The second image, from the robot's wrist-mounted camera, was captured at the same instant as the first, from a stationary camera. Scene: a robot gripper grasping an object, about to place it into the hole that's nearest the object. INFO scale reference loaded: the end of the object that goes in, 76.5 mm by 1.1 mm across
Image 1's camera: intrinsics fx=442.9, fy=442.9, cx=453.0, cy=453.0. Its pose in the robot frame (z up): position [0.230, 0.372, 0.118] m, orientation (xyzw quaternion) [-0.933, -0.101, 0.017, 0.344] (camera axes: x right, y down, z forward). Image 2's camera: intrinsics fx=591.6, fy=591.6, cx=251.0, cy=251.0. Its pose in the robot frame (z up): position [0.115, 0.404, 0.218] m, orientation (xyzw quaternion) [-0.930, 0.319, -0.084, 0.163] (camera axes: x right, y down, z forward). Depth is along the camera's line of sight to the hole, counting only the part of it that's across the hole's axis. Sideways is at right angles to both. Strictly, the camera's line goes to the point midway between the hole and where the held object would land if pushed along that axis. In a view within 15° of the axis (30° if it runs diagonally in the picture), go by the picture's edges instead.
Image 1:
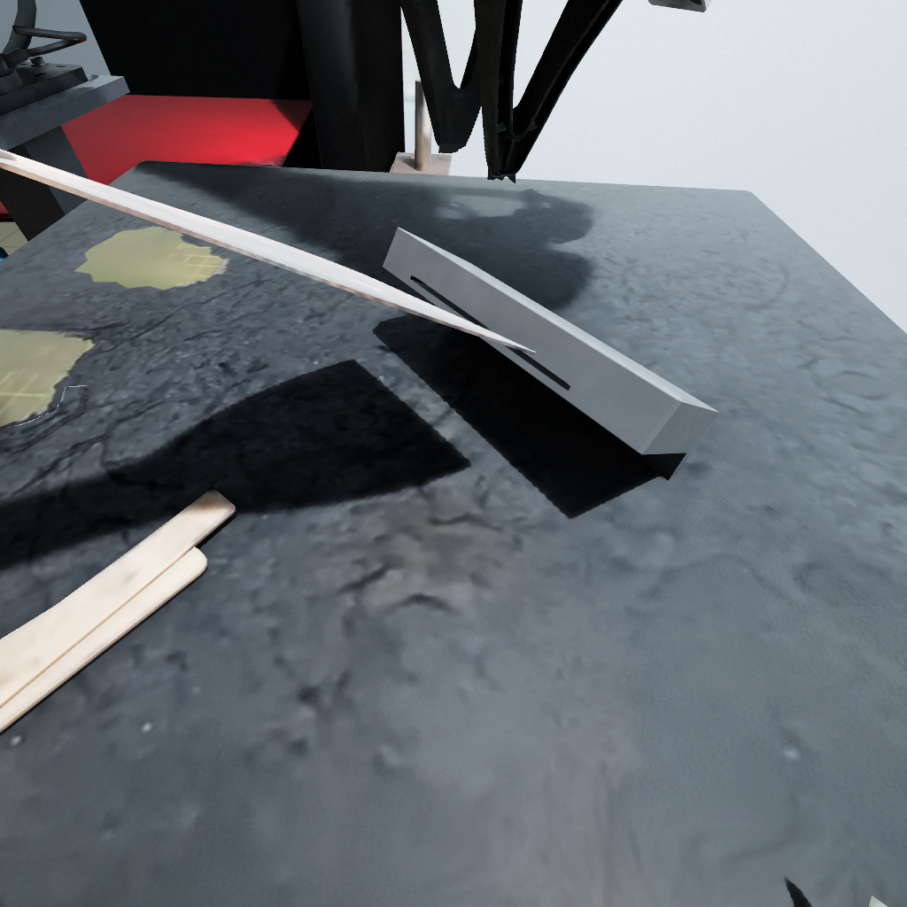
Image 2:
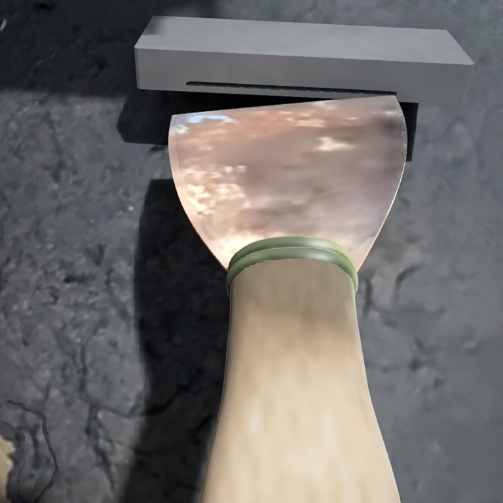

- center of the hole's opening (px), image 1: (478, 324)
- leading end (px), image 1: (437, 308)
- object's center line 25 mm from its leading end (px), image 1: (369, 284)
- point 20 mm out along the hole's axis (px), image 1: (434, 309)
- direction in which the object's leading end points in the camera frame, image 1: [0.66, -0.01, 0.75]
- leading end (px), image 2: (282, 105)
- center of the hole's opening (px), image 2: (291, 88)
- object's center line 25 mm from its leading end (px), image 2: (283, 136)
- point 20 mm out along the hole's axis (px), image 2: (292, 110)
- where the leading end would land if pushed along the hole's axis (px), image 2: (281, 88)
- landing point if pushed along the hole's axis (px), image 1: (471, 320)
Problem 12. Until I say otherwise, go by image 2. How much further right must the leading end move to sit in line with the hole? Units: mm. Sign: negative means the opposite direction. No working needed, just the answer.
+3.5
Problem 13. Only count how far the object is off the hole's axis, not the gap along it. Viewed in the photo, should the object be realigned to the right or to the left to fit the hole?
Right
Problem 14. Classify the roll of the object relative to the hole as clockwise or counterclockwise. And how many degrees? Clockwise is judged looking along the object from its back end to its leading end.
8 degrees counterclockwise
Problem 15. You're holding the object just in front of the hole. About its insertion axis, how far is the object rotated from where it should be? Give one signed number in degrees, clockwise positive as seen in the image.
-8°
